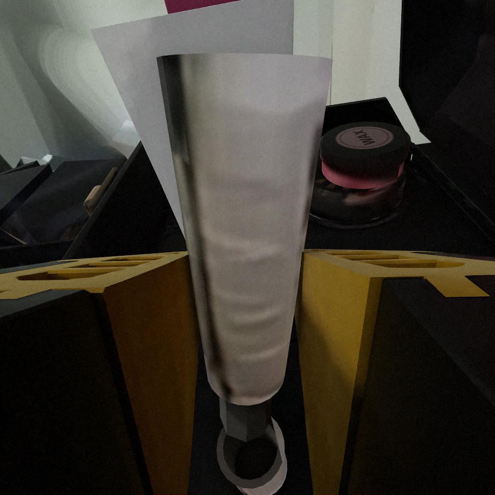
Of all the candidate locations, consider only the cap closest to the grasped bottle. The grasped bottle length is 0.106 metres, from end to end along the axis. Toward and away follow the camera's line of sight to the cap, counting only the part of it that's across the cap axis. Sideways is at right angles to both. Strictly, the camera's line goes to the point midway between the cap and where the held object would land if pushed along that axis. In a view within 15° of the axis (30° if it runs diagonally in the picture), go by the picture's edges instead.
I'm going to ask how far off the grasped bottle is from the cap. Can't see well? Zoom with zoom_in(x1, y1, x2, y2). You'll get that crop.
zoom_in(70, 205, 360, 495)
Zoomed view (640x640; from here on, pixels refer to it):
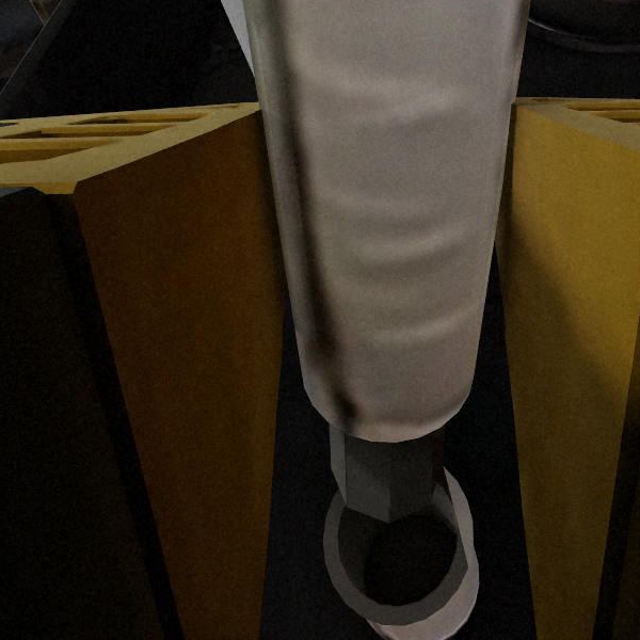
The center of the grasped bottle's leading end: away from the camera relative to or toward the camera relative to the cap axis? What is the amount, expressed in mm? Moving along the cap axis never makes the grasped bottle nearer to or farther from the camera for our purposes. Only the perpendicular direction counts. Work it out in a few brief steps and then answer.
Bottom at [387, 466], cap at [397, 531]
Gap along the axis ≈ 6.5 mm
Pushed straight in, it lands at [393, 482]
Its miss has a component of 45.7 px away from the camera
Scale that way ≈ 6.77 px/mm
Offset = 45.7 / 6.77 = 6.8 mm
Answer: Away, 6.8 mm
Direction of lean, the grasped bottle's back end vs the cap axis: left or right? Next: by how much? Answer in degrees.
Right, 13°
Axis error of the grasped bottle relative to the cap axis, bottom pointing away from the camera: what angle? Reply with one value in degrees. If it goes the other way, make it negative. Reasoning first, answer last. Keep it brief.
Bottom at [387, 466]
50 mm back along its center line: [387, 210]
If it were straight, that would be at [317, 290]
The difference has a component of 53.6 px away from the camera
At about 7.0 px/mm, that's 53.6 / 7.0 = 7.7 mm
Its back end leans asin(7.7 / 50) = 9° that way, so its bottom points toward the camera
Answer: -9
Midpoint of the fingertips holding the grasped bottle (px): [390, 134]
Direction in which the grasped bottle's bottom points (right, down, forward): [0.00, 0.88, 0.47]
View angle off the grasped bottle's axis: 33°
